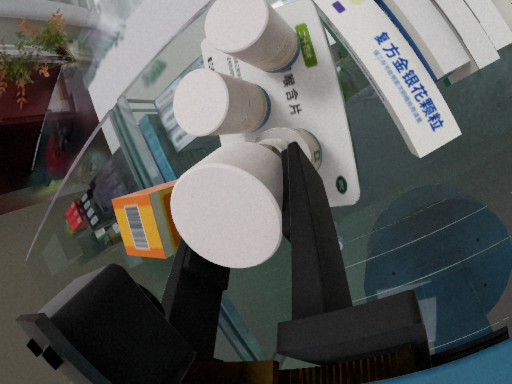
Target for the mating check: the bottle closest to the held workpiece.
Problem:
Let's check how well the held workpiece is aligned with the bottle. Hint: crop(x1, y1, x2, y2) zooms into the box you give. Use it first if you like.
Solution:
crop(190, 100, 380, 290)
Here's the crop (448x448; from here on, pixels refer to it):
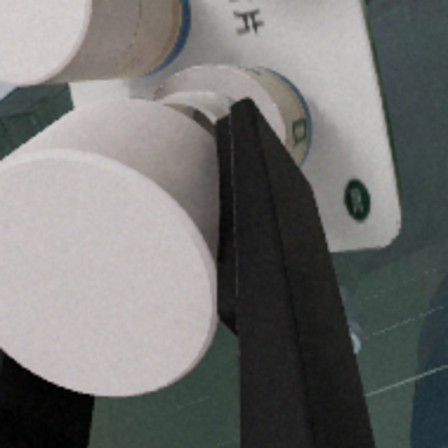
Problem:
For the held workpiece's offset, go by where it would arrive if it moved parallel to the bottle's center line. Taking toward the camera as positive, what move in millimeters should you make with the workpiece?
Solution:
-3.5 mm
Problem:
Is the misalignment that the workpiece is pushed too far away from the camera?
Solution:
No
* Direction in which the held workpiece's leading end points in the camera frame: [0.27, -0.42, 0.87]
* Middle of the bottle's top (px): [175, 155]
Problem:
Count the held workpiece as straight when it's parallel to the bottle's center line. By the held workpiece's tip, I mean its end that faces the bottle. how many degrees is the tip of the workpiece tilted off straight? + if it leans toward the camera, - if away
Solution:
-3°
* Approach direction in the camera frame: [0.41, -0.23, 0.88]
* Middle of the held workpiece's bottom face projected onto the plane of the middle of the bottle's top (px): [200, 177]
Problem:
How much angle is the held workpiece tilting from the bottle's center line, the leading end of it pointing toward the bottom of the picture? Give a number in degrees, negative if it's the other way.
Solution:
-14
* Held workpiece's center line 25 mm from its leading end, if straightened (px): [53, 249]
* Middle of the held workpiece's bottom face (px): [132, 210]
